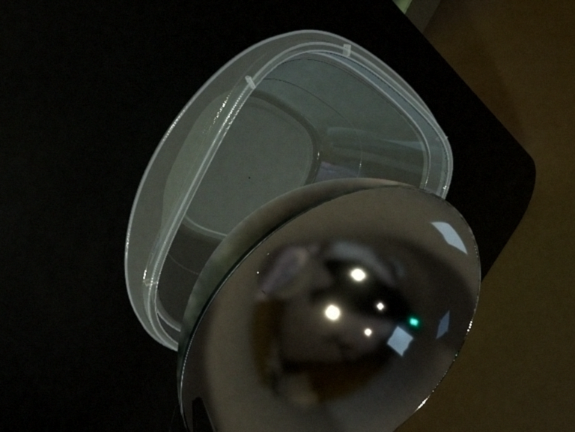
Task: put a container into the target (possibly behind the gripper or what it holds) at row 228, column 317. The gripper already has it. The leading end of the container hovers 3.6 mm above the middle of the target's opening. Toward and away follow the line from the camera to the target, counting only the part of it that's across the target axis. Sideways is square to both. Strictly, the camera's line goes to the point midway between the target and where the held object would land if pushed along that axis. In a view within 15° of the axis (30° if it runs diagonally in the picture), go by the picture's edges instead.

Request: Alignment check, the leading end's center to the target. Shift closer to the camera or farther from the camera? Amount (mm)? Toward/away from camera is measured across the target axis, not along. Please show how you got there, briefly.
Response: Leading end at (285, 270), target at (317, 228)
Gap along the axis ≈ 3.6 mm
Pushed straight in, it lands at (281, 266)
Its miss has a component of 1.4 px closer to the camera
Scale that way ≈ 1.38 px/mm
Offset = 1.4 / 1.38 = 1.0 mm
Final answer: 1.0 mm farther
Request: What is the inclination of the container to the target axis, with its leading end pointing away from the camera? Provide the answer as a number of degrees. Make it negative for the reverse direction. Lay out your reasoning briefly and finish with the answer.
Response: If it were straight, the container would be seen about 47° from end-on
It's seen about 39° from end-on
Its tail end leans 47 - 39 = 8° closer to the camera, so its leading end points farther from the camera
Final answer: 8
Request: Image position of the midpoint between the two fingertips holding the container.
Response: (194, 413)
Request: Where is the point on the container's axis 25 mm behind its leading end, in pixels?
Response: (309, 297)
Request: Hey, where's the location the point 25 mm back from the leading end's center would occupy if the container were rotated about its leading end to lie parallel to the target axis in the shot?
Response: (315, 300)
